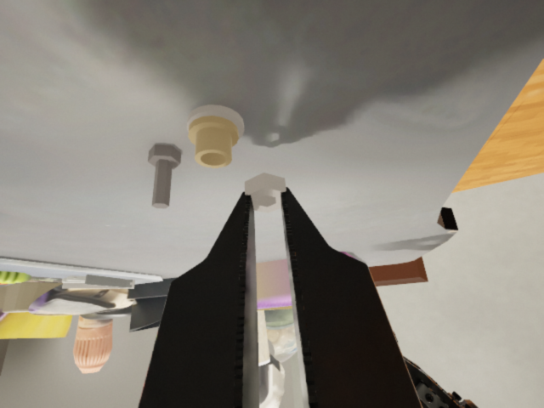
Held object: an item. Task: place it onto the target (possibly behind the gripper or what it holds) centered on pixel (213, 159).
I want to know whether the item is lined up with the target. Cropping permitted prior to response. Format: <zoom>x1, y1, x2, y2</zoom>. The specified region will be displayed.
<zoom>130, 80, 370, 320</zoom>
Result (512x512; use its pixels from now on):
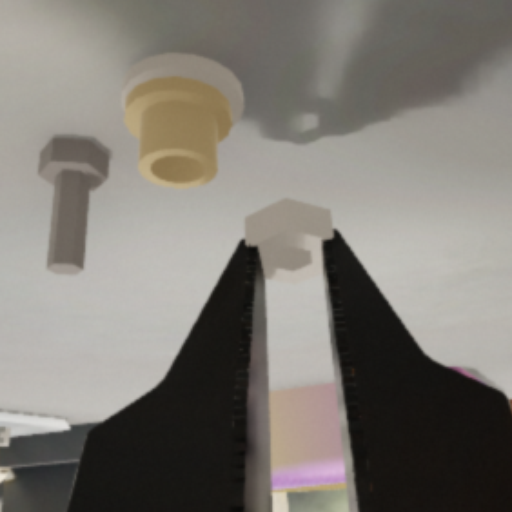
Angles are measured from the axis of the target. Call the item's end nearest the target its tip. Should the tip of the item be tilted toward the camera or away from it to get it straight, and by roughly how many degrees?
Toward the camera, 12°
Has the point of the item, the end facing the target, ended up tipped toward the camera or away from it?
Away from it
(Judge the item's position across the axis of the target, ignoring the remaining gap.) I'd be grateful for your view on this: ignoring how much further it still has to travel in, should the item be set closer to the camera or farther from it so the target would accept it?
closer
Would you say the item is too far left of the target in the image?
No
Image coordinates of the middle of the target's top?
(178, 169)
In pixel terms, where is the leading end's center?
(289, 228)
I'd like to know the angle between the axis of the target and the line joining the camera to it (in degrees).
60°
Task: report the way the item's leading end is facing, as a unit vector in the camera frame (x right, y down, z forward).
[-0.07, -0.84, 0.54]
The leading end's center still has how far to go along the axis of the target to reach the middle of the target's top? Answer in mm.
6 mm
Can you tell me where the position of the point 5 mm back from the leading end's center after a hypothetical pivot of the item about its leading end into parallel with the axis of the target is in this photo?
(291, 262)
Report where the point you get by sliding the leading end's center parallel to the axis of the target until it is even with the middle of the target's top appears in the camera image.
(287, 187)
